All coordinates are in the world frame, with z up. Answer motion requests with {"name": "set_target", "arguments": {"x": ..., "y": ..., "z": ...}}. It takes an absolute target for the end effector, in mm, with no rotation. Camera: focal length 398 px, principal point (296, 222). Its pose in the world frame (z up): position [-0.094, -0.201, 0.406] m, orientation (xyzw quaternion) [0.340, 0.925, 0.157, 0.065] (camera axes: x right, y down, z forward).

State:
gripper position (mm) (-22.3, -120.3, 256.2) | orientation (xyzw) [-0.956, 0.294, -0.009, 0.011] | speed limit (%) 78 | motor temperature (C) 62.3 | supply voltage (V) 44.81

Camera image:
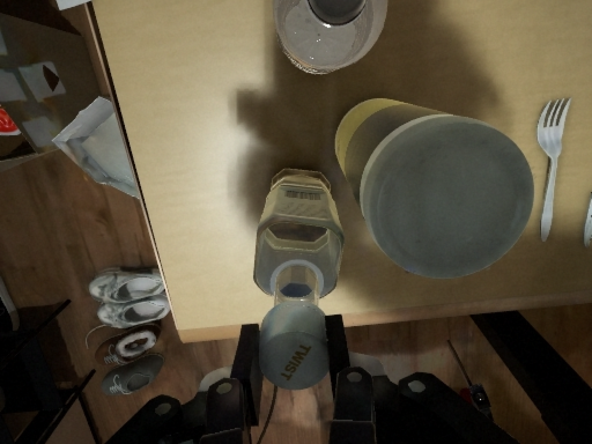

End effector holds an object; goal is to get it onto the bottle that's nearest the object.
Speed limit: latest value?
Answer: 78%
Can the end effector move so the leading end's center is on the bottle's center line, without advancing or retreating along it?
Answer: {"name": "set_target", "arguments": {"x": -17.5, "y": -114.4, "z": 256.2}}
